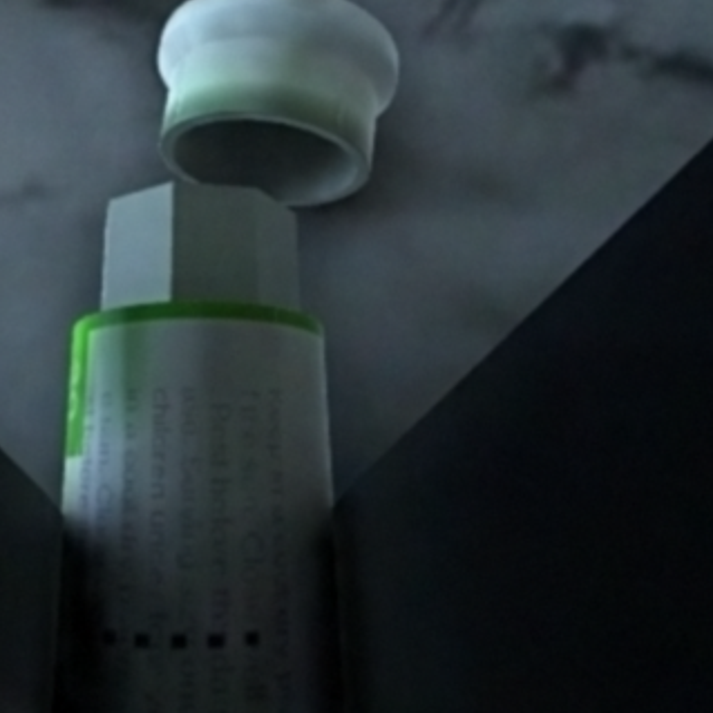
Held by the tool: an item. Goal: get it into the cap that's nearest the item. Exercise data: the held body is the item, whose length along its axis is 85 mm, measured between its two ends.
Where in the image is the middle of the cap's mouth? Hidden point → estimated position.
(263, 165)
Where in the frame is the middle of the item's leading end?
(198, 220)
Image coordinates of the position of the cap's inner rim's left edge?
(171, 151)
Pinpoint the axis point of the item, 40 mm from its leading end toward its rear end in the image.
(197, 578)
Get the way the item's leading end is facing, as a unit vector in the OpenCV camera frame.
[-0.01, -0.94, 0.34]
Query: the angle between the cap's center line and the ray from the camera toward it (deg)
65°
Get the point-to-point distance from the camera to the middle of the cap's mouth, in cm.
9.7 cm
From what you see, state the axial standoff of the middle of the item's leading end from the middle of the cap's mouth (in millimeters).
11.6 mm
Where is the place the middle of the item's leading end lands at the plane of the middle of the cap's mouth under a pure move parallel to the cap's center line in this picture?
(212, 137)
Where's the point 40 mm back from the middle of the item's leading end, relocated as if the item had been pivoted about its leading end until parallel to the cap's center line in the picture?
(138, 573)
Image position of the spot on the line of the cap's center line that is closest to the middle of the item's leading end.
(251, 244)
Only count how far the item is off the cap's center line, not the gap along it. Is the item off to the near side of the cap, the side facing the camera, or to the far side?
near
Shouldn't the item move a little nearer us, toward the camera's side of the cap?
No
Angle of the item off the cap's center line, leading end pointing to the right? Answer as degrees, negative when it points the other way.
-9
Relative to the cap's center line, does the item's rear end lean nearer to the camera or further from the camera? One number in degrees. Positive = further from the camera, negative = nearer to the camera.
-1
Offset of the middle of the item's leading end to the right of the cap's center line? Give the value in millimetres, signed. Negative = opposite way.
-7.2
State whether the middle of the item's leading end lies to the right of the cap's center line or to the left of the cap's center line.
left
